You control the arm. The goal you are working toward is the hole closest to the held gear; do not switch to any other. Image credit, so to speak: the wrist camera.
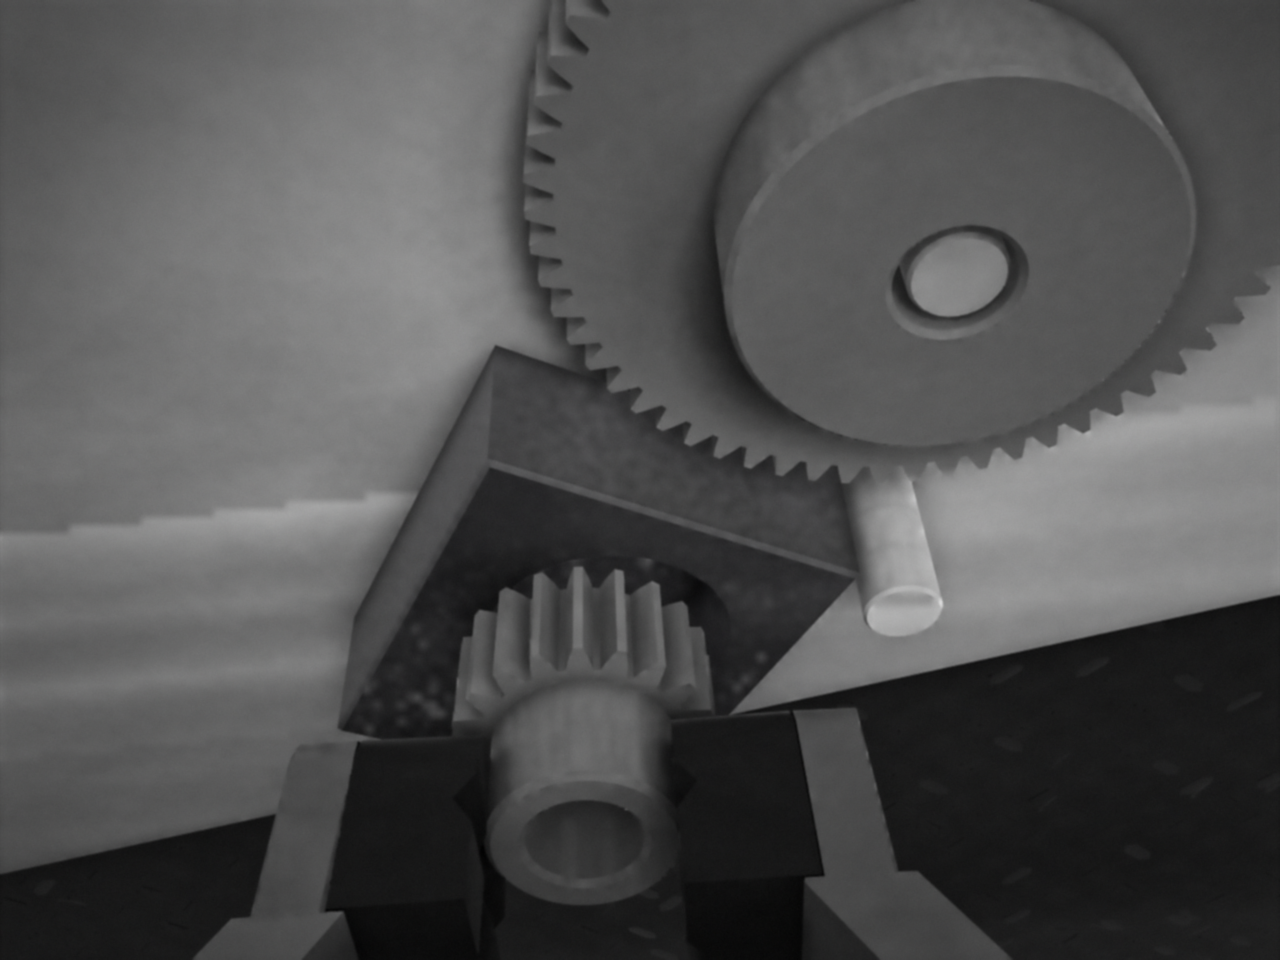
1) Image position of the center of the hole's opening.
[609, 635]
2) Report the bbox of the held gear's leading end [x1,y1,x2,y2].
[459, 566, 708, 750]
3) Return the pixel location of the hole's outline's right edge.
[731, 633]
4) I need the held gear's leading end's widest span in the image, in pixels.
249 px
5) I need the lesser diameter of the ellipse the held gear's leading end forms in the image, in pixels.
183 px
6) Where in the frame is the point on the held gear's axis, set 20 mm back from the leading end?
[584, 839]
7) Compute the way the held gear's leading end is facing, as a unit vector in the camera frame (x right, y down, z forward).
[-0.04, -0.57, 0.82]
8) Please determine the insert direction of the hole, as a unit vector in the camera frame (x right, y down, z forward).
[-0.04, -0.72, 0.70]
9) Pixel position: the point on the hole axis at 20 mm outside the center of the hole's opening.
[614, 815]
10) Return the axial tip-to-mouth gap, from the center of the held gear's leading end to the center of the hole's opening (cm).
0.86 cm
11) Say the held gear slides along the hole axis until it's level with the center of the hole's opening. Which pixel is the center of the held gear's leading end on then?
[584, 590]
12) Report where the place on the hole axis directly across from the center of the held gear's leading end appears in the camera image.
[611, 707]
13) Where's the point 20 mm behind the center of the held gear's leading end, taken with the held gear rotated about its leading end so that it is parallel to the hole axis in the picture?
[586, 867]
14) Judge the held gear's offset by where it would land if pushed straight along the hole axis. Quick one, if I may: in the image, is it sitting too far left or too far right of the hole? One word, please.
left
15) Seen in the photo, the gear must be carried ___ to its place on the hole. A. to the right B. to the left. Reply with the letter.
A
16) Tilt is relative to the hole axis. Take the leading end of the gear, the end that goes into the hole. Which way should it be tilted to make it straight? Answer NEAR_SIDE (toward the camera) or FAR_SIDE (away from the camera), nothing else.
NEAR_SIDE
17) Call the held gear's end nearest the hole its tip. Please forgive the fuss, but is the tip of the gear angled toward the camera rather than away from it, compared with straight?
No
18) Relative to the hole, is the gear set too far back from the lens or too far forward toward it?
Too far forward toward the lens, 7.2 mm.
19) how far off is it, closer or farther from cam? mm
closer, 7.2 mm
